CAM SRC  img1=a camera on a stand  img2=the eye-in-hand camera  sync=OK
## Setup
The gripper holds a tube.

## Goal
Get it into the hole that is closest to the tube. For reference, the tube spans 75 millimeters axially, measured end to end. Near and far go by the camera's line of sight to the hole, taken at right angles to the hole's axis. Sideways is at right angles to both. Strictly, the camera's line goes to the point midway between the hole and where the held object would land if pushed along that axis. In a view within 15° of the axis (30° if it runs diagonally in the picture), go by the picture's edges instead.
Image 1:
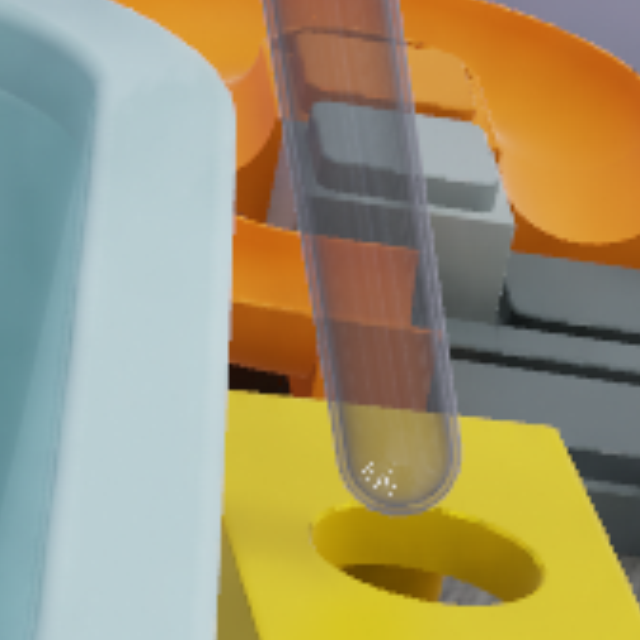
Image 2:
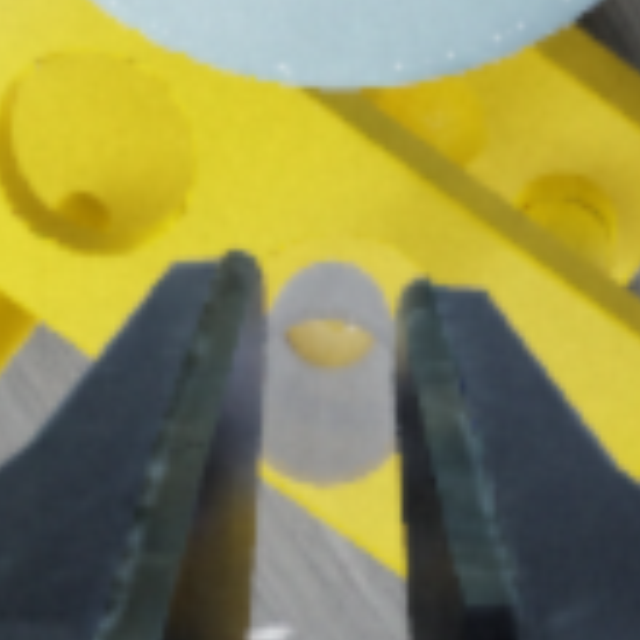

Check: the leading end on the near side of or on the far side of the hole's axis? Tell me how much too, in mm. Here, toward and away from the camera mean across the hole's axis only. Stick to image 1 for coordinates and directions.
near side, 3.4 mm
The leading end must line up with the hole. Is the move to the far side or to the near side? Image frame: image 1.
far side
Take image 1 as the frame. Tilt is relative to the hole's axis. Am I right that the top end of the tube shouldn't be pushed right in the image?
No
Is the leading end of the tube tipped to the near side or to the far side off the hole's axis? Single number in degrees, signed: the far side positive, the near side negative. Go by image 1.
8
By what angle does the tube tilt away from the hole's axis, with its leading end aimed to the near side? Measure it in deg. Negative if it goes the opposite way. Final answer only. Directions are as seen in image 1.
-8
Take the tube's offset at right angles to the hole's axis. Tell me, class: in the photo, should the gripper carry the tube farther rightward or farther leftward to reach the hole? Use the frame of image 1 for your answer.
It should carry it farther rightward.
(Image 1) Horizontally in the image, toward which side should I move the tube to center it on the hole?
The right.
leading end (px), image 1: x=407, y=507
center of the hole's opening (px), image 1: x=427, y=552
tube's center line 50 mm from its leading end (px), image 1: x=332, y=13
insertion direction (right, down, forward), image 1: [-0.17, 0.91, 0.37]
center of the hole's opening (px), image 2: x=342, y=334
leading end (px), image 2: x=331, y=314
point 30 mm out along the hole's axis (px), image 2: x=290, y=455
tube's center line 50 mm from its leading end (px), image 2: x=327, y=362
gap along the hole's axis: 5.4 mm
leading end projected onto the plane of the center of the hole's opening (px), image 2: x=340, y=296
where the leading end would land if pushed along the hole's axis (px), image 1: x=396, y=560
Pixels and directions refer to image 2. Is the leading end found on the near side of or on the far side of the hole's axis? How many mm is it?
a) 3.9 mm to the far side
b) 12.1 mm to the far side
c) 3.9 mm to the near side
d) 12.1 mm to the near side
c
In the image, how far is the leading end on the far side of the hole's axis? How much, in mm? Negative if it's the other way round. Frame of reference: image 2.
-3.9
